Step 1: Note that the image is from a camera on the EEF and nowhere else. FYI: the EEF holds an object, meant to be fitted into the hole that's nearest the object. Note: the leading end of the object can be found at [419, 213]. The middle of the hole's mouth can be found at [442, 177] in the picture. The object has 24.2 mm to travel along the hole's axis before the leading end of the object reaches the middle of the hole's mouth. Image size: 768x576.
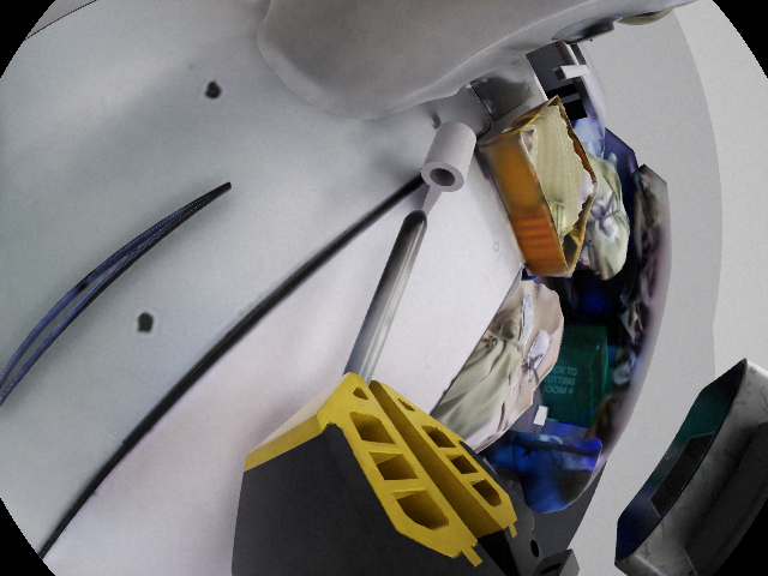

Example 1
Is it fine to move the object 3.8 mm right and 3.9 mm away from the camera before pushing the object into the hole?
Yes. It's already straight, so go ahead.
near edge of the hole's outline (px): [445, 169]
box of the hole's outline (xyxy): [429, 168, 455, 186]
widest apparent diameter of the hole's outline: 27 px
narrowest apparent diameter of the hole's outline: 17 px
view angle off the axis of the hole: 50.1°
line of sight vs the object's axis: 59.1°
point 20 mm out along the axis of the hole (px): [429, 213]
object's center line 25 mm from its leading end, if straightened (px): [398, 269]
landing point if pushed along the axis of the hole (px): [435, 169]
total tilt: 1.2°
